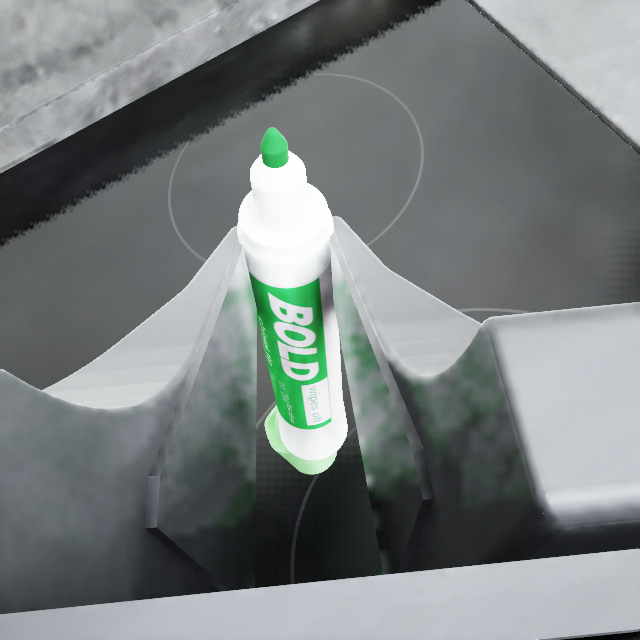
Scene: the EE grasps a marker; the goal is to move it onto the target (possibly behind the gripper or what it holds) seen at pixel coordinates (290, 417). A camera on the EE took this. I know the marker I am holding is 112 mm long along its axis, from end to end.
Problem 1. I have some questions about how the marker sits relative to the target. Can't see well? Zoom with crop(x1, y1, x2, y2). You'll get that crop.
crop(240, 340, 390, 490)
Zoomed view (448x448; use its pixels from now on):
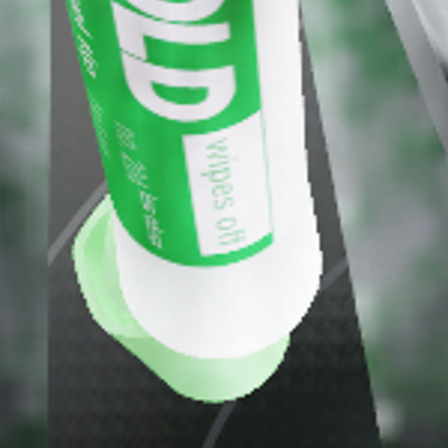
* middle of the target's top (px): (151, 230)
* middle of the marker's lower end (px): (219, 264)
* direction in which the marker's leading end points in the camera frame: [0.05, 0.53, 0.85]
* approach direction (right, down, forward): [0.23, 0.49, 0.84]
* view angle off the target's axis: 28°
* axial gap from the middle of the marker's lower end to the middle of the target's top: 3 mm
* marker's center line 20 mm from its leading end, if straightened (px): (165, 178)
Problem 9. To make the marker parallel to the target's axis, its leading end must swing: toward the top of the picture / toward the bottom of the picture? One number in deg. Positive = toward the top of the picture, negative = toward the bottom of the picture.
2
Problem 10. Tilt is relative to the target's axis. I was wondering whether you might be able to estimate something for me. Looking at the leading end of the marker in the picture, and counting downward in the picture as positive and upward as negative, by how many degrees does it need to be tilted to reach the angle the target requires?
-2°
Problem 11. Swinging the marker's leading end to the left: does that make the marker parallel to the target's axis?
no
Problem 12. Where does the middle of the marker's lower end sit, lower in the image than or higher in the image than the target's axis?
lower
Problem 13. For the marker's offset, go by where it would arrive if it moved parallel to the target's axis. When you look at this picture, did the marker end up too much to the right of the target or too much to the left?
right
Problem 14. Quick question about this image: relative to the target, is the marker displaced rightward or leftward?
It's displaced rightward.
